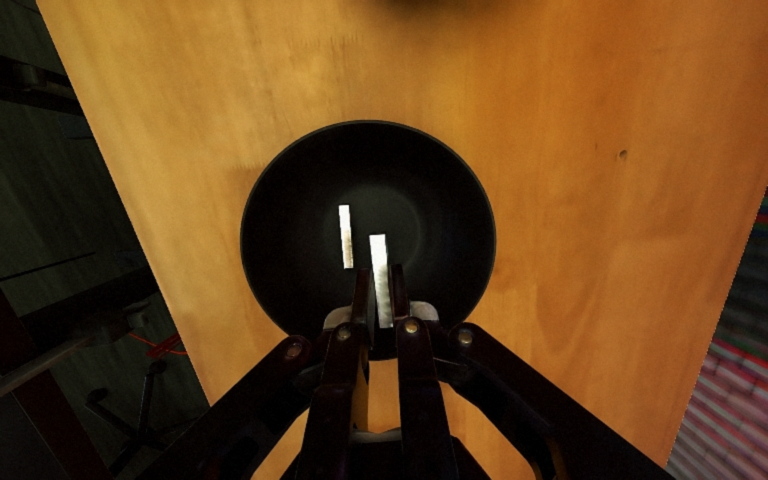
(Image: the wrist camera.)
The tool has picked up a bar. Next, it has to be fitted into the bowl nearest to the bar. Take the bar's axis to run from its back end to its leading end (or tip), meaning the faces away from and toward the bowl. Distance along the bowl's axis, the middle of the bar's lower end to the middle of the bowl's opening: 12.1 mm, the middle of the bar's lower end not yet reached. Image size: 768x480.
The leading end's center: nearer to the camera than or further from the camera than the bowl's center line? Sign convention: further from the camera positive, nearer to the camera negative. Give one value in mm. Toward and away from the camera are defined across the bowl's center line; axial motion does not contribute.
6.9
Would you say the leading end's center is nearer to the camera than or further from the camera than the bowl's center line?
further
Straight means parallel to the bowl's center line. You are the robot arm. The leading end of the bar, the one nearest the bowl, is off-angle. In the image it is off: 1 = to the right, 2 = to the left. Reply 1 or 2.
1
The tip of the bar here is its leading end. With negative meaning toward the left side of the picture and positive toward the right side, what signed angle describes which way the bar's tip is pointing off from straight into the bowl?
+4°
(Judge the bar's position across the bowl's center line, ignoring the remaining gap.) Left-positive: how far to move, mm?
6.7 mm
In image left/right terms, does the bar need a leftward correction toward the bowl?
Yes
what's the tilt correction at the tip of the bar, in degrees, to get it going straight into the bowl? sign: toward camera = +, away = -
+8°
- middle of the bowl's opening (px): (371, 259)
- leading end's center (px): (383, 275)
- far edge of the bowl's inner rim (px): (378, 359)
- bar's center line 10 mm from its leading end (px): (382, 281)
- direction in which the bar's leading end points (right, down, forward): [0.02, -0.16, 0.99]
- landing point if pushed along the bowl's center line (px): (382, 268)
